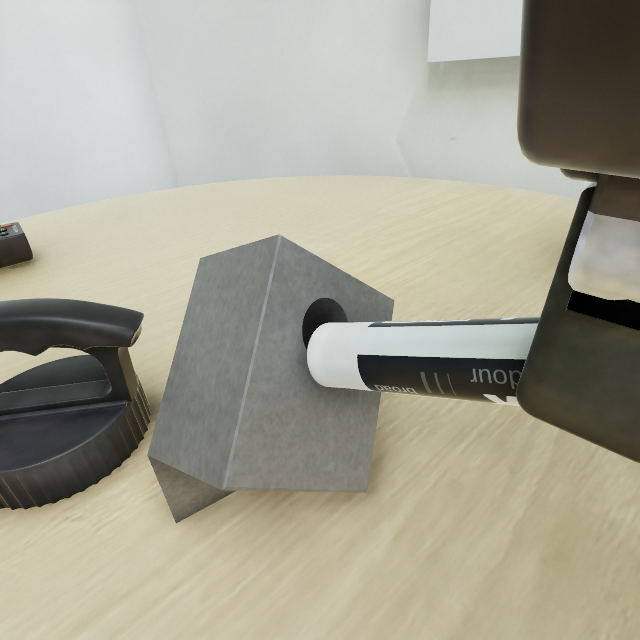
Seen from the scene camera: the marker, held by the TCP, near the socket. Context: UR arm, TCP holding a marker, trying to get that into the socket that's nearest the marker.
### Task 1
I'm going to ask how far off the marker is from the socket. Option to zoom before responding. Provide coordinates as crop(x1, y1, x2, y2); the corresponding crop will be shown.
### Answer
crop(210, 230, 500, 520)
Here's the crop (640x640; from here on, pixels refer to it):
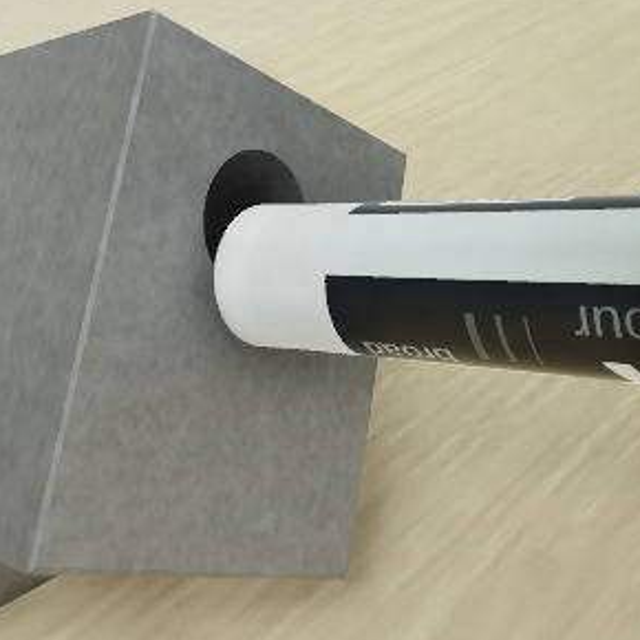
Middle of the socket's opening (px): (258, 223)
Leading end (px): (263, 275)
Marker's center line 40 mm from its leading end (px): (556, 284)
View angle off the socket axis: 46 deg
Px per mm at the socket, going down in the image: 7.6
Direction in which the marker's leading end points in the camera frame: [-0.70, 0.04, 0.71]
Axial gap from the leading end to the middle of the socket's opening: 1.1 mm
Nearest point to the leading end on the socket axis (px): (264, 222)
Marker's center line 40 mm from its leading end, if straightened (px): (556, 282)
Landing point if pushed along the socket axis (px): (256, 275)

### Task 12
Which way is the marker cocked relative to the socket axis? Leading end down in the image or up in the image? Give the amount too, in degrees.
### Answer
0 deg

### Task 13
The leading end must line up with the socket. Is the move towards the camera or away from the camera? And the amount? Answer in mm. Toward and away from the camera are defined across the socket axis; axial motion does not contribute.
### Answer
Away, 0.3 mm
